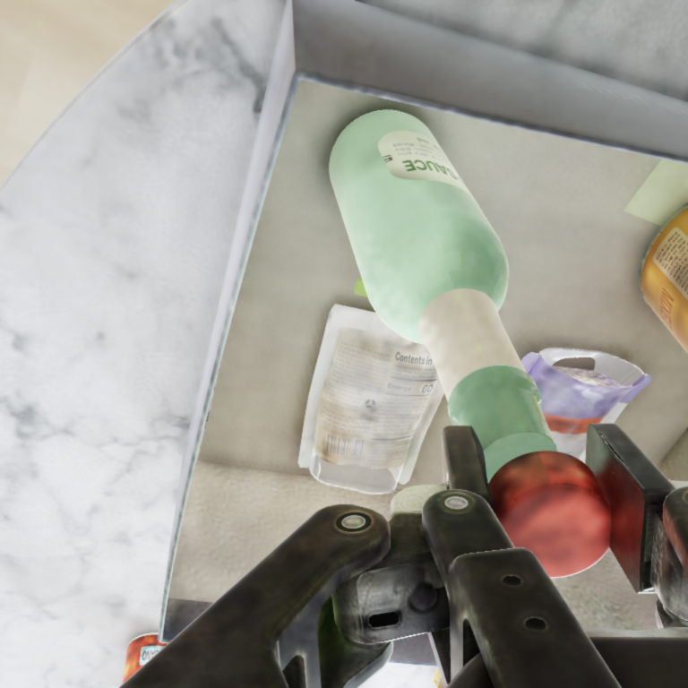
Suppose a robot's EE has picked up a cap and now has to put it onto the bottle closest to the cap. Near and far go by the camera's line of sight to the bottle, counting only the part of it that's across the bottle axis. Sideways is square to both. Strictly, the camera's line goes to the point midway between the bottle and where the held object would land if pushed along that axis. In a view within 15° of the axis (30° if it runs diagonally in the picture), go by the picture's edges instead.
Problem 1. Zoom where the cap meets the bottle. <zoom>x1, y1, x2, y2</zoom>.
<zoom>440, 400, 630, 590</zoom>
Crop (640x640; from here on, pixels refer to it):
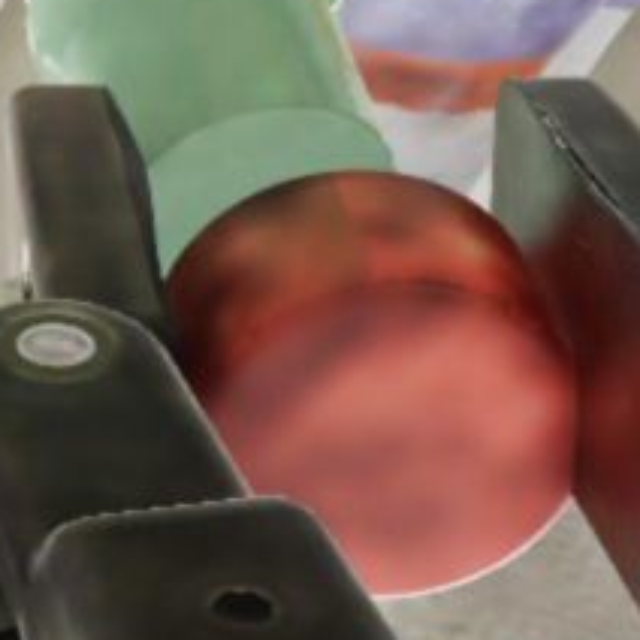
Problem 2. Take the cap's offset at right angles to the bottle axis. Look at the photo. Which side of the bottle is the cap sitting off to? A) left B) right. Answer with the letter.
B
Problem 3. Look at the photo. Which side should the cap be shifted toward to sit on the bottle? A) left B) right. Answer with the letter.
A
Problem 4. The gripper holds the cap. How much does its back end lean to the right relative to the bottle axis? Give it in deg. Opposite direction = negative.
0
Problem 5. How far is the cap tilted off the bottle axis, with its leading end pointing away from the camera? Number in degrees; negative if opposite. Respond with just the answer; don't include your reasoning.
16
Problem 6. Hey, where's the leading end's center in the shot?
(342, 327)
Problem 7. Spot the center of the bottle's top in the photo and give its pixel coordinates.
(259, 207)
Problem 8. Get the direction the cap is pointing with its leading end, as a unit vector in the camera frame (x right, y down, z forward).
[0.03, -0.39, 0.92]
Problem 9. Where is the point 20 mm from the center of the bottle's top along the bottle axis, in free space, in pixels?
(345, 430)
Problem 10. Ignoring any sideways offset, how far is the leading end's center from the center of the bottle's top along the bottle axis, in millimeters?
12.1 mm
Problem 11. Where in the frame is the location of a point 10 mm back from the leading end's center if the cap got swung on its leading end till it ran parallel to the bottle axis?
(390, 446)
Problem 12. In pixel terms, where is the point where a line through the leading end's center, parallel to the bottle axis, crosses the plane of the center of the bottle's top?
(290, 198)
